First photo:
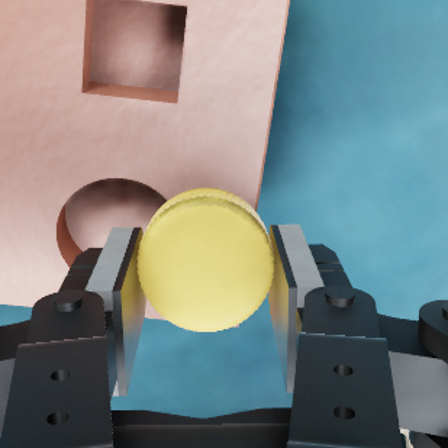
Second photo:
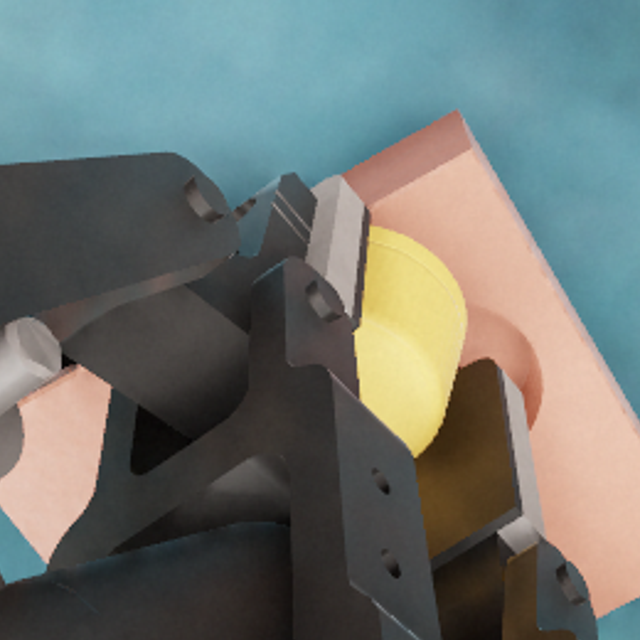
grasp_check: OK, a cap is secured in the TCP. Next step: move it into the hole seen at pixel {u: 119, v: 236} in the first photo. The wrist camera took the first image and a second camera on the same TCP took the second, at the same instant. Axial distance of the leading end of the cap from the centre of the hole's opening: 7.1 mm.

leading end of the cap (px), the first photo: (206, 250)
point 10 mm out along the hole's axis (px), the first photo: (114, 254)
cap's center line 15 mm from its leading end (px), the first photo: (206, 261)
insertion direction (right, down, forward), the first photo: [-0.01, -0.37, 0.93]
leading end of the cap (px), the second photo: (366, 311)
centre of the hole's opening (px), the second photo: (445, 392)
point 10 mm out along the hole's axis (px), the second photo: (451, 424)
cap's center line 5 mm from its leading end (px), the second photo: (358, 331)
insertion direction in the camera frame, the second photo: [-0.07, -0.30, 0.95]
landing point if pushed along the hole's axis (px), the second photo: (364, 292)
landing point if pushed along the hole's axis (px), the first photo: (206, 237)

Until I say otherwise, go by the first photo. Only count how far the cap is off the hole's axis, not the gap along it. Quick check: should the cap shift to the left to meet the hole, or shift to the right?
It should shift to the left.

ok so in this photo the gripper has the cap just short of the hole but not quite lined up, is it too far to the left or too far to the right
too far to the right

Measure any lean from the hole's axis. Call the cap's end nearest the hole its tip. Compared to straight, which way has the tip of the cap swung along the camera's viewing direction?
Away from the camera

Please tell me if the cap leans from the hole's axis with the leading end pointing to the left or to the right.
right

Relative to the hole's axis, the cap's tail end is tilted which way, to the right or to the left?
left
